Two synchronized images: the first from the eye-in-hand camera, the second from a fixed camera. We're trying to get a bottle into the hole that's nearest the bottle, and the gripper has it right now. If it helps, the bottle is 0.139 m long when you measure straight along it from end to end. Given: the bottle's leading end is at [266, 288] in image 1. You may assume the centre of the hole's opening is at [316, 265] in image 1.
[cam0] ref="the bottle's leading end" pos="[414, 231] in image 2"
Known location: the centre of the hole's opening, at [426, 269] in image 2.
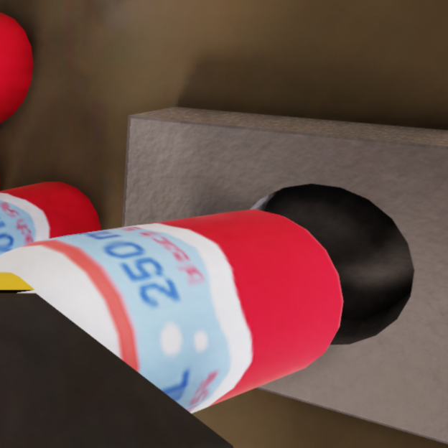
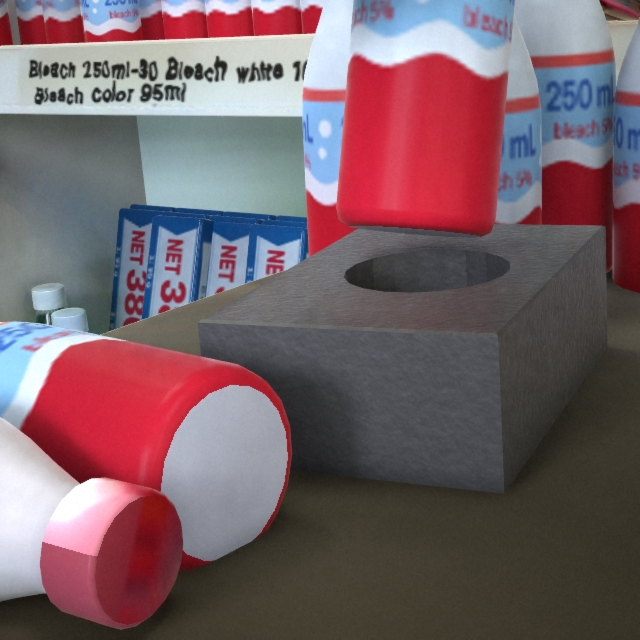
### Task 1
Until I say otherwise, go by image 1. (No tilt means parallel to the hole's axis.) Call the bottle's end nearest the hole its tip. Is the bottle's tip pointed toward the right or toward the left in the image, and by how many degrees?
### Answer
Toward the right, 16.4°

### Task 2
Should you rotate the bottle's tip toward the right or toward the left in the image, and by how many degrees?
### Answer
Toward the left, 16.4°

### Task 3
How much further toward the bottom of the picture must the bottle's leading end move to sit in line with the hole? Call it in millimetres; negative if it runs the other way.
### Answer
-6.6

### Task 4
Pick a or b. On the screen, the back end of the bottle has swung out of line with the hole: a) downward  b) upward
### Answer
b

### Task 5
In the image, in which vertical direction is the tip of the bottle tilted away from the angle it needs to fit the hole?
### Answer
Down
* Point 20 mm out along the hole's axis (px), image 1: [297, 283]
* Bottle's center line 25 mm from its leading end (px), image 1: [212, 302]
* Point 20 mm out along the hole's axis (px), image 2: [423, 198]
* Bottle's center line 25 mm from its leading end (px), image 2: [422, 143]
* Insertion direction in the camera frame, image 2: [0.08, 0.96, 0.27]
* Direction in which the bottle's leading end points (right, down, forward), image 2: [-0.08, 1.00, 0.03]
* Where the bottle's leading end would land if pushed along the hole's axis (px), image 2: [416, 259]
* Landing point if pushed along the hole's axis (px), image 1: [274, 280]
